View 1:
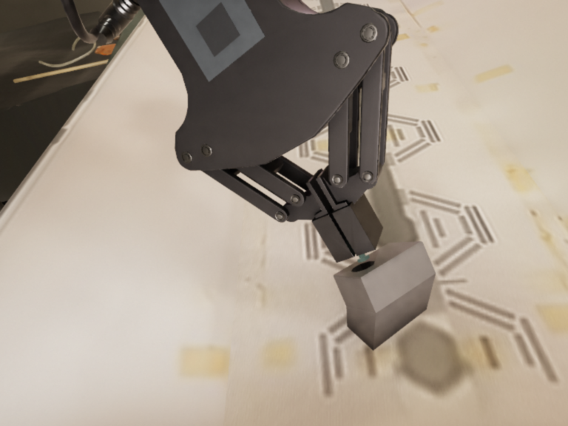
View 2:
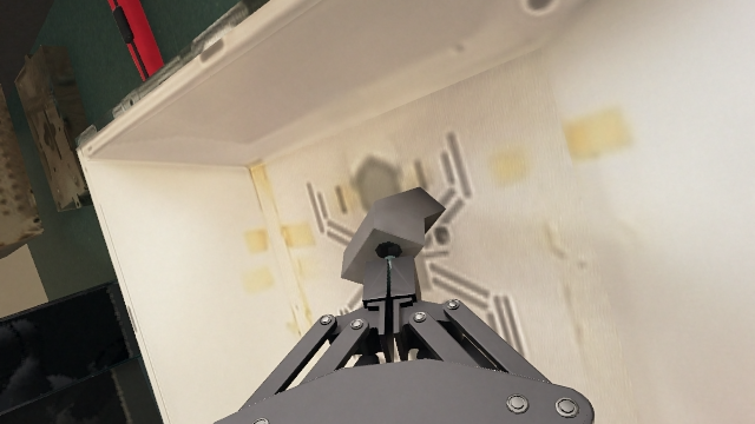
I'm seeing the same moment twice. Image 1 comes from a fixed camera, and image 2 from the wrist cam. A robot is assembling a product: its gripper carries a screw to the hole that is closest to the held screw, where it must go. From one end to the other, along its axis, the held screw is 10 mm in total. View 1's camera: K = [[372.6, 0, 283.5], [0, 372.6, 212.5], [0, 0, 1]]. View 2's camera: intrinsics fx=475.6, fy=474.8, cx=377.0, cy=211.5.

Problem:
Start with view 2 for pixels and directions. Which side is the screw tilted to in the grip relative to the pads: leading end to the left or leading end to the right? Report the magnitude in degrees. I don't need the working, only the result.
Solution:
left, 4 degrees
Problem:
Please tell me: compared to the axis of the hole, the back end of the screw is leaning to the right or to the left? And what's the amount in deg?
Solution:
right, 8 degrees
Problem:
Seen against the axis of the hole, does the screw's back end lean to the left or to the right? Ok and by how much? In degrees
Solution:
right, 8 degrees
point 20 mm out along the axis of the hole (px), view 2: [387, 297]
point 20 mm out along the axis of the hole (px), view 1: [342, 218]
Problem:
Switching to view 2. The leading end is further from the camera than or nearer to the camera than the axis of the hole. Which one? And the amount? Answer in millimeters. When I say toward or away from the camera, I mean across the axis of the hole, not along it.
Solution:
further, 3.0 mm
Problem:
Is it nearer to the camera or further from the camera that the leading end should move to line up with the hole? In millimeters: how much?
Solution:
nearer, 3.0 mm
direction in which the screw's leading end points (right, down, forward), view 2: [-0.10, -0.74, 0.67]
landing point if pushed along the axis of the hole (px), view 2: [389, 256]
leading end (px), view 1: [364, 260]
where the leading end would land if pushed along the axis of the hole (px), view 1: [365, 263]
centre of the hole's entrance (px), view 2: [388, 250]
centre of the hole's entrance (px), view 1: [363, 266]
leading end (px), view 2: [389, 258]
